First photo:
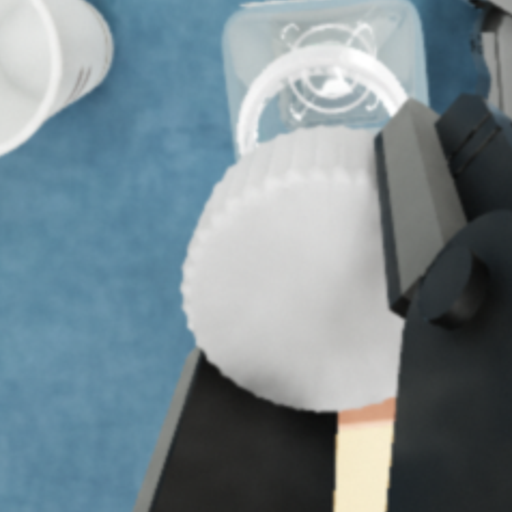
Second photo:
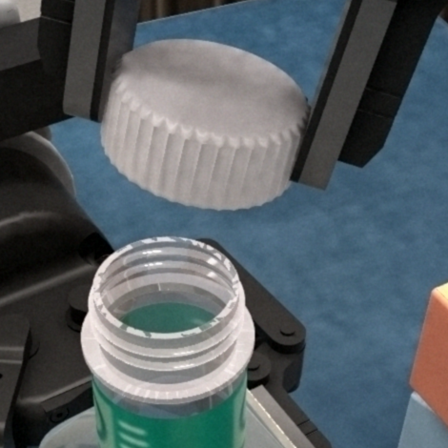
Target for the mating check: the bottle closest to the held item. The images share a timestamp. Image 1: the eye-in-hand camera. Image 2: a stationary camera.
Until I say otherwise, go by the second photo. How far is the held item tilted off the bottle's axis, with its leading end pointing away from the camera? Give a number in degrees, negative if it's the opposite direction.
-3.7
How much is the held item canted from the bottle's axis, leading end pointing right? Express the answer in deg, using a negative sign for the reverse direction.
-12.0
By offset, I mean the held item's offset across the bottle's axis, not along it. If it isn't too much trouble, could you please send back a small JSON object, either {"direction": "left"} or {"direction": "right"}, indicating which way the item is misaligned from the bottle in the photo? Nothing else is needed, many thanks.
{"direction": "right"}
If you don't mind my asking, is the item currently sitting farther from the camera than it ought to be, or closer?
farther
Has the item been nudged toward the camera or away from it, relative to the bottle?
Away from it
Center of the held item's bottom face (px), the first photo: (331, 242)
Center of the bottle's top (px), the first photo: (325, 146)
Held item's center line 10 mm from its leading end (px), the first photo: (329, 284)
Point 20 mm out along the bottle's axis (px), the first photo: (323, 171)
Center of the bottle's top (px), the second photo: (166, 285)
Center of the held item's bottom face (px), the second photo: (197, 151)
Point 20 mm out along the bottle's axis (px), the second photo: (163, 209)
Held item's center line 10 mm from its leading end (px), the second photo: (209, 104)
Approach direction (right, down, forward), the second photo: [0.02, 0.70, 0.71]
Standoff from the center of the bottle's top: 3.00 cm
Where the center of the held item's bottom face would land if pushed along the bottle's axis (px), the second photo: (198, 269)
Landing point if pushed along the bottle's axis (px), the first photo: (333, 187)
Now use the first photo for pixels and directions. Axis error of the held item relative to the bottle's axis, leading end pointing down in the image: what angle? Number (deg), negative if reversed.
-12.5
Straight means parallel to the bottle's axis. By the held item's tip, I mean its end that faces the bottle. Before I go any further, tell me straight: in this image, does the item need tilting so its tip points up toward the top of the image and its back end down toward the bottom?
No
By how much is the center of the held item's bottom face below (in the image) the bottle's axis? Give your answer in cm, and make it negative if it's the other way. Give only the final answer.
0.79
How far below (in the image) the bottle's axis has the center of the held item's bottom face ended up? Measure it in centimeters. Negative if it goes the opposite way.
0.79
